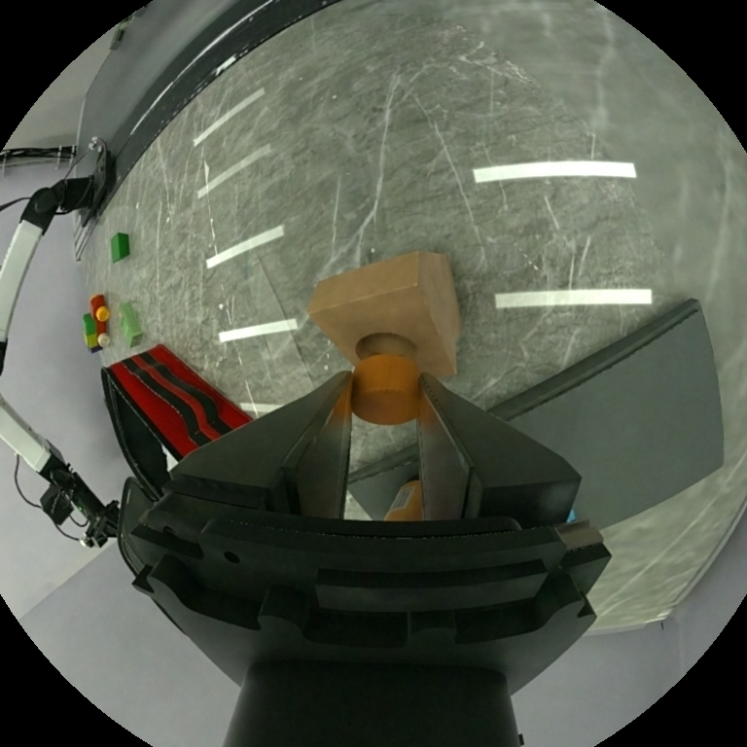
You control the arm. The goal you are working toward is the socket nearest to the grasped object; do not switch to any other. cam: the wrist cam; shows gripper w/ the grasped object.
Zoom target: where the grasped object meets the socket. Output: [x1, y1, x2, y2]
[320, 300, 470, 450]
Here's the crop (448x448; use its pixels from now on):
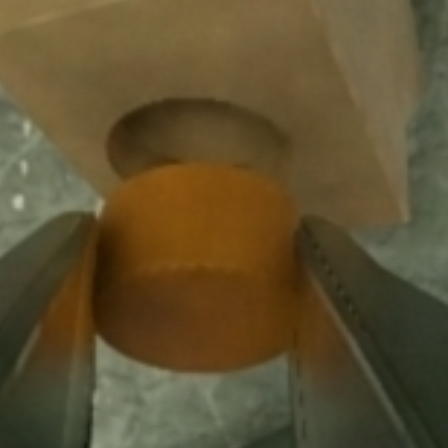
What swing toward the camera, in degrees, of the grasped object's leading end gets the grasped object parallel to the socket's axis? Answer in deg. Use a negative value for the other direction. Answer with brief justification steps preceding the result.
If it were straight, the grasped object would be seen about 59° from end-on
It's seen about 54° from end-on
Its tail end leans 59 - 54 = 5° toward the camera, so its leading end points away from the camera
Answer: +5
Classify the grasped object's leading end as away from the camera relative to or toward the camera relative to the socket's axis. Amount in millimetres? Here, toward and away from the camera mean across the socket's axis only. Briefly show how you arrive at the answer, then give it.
Leading end at (201, 230), socket at (201, 159)
Gap along the axis ≈ 16.2 mm
Pushed straight in, it lands at (212, 136)
Its miss has a component of 24.1 px toward the camera
Scale that way ≈ 3.95 px/mm
Offset = 24.1 / 3.95 = 6.1 mm
Answer: toward, 6.1 mm
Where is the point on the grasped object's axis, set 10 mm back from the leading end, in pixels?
(199, 292)
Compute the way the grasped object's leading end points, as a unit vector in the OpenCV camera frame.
[0.05, -0.80, 0.60]
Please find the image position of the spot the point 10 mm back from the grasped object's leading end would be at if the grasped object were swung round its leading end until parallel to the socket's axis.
(193, 295)
